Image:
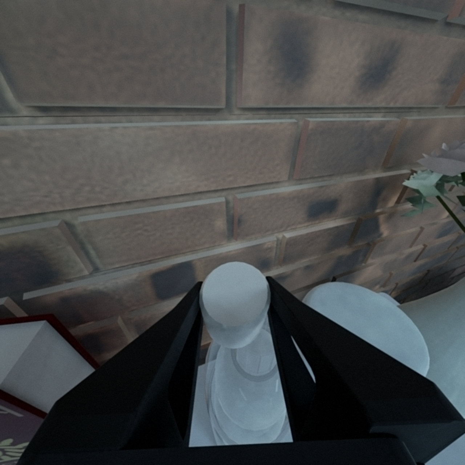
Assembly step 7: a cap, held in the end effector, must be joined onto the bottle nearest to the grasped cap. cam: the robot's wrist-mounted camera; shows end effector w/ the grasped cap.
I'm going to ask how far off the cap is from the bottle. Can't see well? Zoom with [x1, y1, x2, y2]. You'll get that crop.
[160, 220, 350, 410]
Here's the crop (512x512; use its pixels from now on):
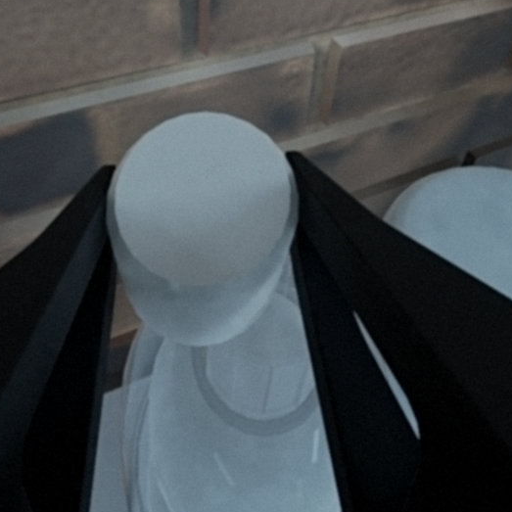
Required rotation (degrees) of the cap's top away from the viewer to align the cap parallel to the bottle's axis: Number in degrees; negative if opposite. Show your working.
Leading end at (201, 250)
20 mm back along its center line: (202, 211)
If it were straight, that would be at (202, 192)
The difference has a component of 17.7 px toward the viewer
At about 4.22 px/mm, that's 17.7 / 4.22 = 4.2 mm
Its top leans asin(4.2 / 20) = 12° that way, so its leading end points away from the viewer
=> 12
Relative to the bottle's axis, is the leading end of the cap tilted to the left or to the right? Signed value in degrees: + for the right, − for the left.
-1
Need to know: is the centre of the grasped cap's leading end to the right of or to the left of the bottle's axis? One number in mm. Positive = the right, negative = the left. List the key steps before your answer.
Leading end at (201, 250), bottle at (267, 293)
Gap along the axis ≈ 14.7 mm
Pushed straight on, it lands at (201, 285)
Its miss has a component of 67.3 px to the left
Scale that way ≈ 4.21 px/mm
Offset = 67.3 / 4.21 = 16.0 mm
=> -16.0
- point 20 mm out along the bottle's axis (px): (275, 244)
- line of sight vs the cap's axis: 20°
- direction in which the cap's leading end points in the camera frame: [0.00, 0.68, 0.73]
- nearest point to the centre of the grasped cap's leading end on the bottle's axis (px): (273, 258)
